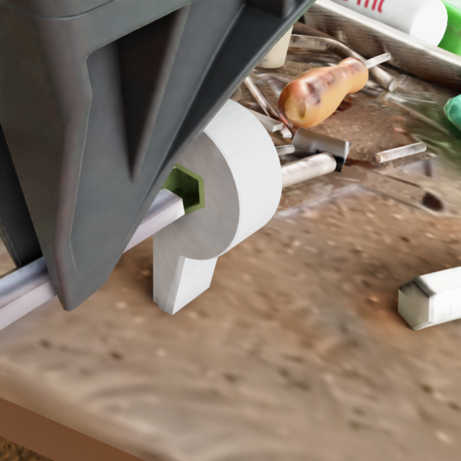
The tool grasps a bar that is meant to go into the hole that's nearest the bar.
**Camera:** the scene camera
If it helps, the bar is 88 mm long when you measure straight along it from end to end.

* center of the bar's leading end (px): (169, 202)
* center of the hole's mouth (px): (177, 189)
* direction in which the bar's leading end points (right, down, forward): [0.60, -0.44, 0.67]
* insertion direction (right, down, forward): [0.60, -0.39, 0.70]
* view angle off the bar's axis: 52 deg
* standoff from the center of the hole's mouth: 0.28 cm
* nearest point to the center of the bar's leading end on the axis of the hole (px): (170, 193)
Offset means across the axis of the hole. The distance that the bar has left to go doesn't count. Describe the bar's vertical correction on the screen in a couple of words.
Move it up
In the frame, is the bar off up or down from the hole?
down
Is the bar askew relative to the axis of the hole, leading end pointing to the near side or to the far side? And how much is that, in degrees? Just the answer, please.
2 deg to the near side
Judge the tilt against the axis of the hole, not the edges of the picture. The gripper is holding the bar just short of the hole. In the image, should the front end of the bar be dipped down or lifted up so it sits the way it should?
down
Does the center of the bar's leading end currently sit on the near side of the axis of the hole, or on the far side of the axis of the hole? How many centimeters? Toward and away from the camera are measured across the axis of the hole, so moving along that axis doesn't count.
0.25 cm to the far side
